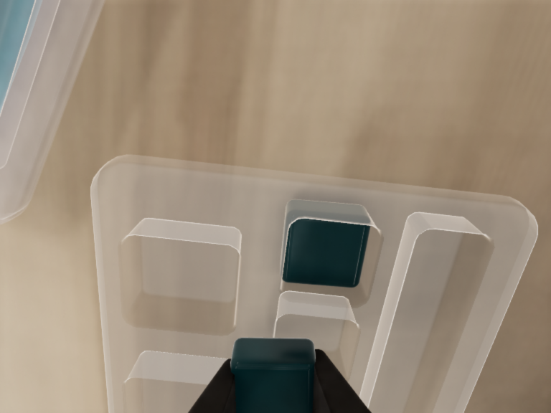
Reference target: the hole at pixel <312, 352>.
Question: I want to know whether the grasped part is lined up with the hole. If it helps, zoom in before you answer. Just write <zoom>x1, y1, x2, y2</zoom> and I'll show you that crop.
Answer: <zoom>130, 103, 440, 413</zoom>
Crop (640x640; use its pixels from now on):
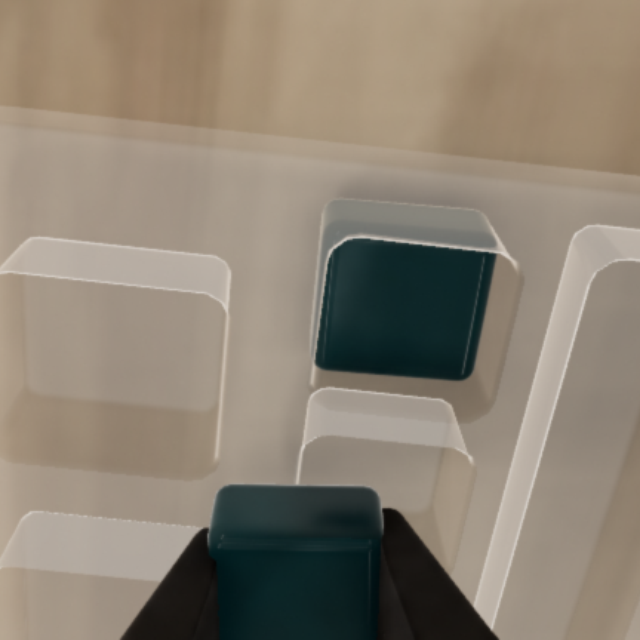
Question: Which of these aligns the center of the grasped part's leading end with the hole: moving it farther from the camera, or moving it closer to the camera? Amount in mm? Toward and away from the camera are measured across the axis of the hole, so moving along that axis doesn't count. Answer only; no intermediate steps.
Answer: Closer, 1.3 mm
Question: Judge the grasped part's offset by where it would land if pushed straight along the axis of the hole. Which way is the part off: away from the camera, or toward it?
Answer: away
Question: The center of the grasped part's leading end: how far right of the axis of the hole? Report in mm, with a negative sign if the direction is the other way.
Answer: -10.3
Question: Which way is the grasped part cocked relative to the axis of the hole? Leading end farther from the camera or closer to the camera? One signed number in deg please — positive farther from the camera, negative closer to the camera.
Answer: 1
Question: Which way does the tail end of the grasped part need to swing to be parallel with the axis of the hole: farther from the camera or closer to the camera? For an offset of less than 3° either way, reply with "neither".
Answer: neither
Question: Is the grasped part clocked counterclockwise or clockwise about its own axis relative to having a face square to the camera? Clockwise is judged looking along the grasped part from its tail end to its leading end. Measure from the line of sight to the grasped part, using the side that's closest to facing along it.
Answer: Counterclockwise
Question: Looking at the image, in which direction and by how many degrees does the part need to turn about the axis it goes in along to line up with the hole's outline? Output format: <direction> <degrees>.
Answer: clockwise 7
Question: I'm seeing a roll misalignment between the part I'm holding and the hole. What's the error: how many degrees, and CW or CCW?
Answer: 7° CCW
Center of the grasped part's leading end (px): (298, 540)
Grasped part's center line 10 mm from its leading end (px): (296, 604)
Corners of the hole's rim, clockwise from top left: (302, 434), (480, 453), (446, 587), (283, 571)
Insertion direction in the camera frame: [0.02, -0.41, 0.91]
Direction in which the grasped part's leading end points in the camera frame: [0.03, -0.40, 0.92]
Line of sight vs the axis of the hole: 44°
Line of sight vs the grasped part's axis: 45°
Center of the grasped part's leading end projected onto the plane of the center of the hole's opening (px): (299, 522)
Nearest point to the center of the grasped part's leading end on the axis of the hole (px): (379, 532)
